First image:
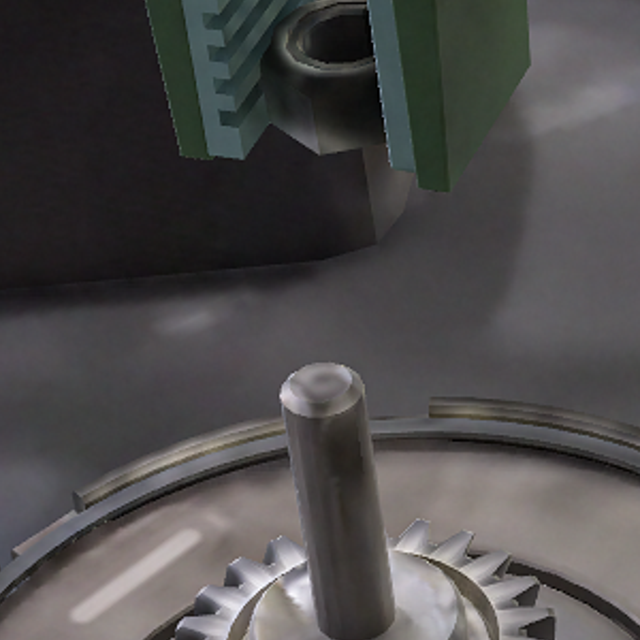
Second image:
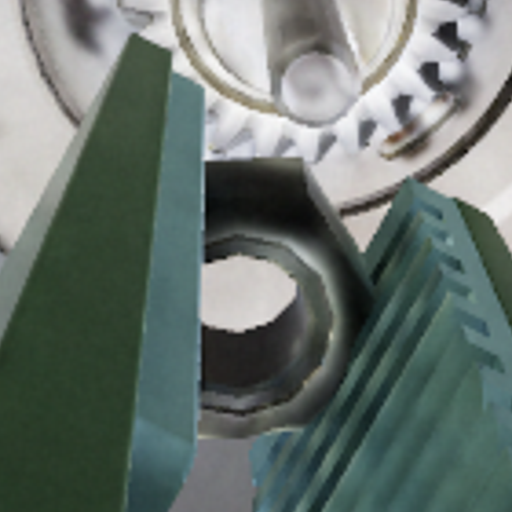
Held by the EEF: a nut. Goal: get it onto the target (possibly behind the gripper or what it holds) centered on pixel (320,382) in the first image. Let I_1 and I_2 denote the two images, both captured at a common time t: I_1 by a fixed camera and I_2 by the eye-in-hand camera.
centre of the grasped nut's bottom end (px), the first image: [355, 101]
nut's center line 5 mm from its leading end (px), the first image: [349, 62]
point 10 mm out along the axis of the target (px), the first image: [309, 310]
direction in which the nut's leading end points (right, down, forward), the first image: [0.15, 0.80, 0.58]
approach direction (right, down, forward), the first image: [0.14, 0.79, 0.59]
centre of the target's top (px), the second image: [316, 86]
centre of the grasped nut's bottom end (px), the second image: [237, 270]
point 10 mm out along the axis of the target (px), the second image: [323, 119]
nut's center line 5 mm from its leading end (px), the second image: [238, 302]
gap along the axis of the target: 3.4 cm
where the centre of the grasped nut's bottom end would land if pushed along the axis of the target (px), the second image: [234, 120]
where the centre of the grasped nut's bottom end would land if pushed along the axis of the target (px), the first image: [390, 352]
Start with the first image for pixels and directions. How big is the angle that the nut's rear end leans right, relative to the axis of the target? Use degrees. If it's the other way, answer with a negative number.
-1
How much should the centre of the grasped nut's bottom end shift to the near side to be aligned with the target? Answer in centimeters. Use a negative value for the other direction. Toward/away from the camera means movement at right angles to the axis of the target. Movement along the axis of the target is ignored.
0.3
